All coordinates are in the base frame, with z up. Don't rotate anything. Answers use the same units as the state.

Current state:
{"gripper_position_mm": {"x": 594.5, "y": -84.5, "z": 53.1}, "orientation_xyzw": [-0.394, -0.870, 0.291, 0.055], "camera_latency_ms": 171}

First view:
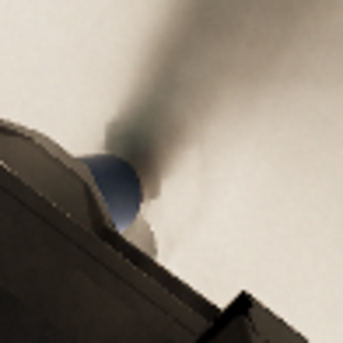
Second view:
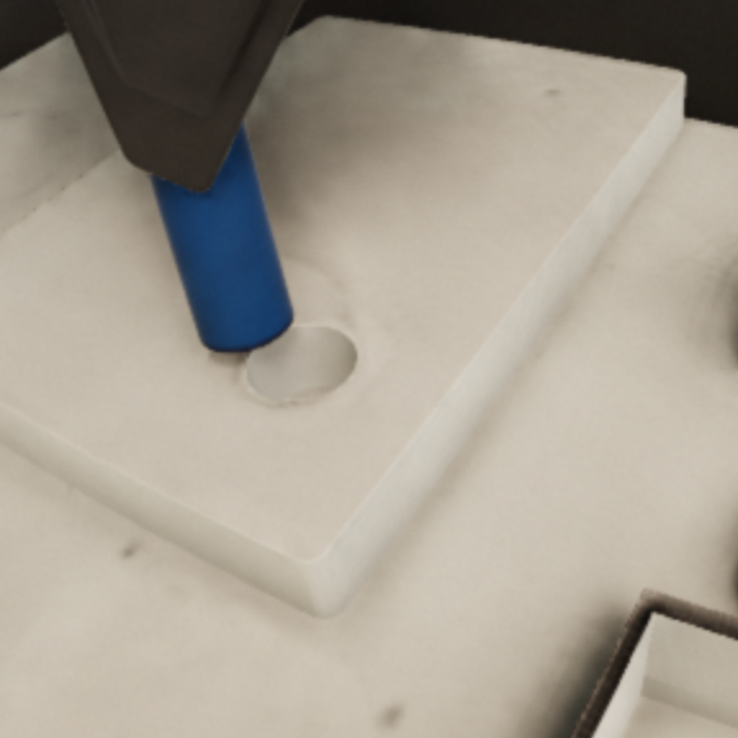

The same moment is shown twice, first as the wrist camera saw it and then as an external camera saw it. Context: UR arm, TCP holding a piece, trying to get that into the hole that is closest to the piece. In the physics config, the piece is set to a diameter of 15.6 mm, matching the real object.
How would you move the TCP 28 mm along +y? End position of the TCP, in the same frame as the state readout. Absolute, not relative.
{"x": 594.5, "y": -56.5, "z": 53.1}
